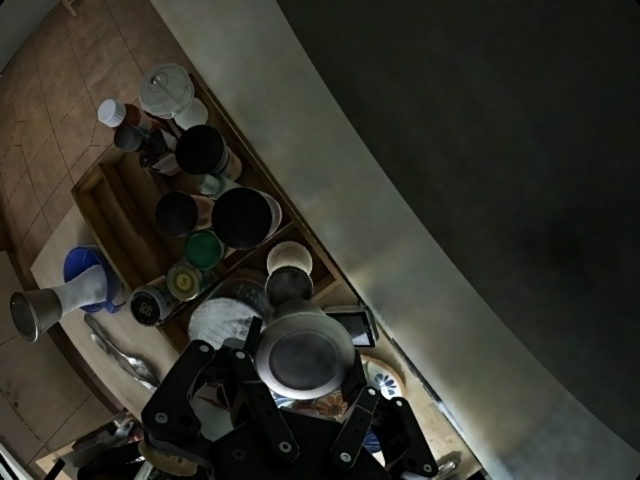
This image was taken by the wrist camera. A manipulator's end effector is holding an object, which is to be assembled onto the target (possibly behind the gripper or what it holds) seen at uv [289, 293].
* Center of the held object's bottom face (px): [298, 326]
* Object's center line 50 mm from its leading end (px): [303, 353]

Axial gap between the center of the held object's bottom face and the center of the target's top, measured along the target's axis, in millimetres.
Unclear at this size: about 16 to 42 mm. A closer look would help.
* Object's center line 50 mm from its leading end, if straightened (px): [300, 356]
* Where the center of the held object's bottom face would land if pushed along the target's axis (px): [297, 311]

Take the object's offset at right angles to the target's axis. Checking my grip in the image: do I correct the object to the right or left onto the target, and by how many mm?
Left, 6.7 mm

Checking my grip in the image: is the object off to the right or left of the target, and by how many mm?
Right, 6.7 mm

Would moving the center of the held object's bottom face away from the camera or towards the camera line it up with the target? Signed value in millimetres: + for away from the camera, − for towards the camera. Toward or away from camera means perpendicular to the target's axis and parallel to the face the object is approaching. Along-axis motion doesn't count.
-18.8

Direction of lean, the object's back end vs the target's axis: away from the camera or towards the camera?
Towards
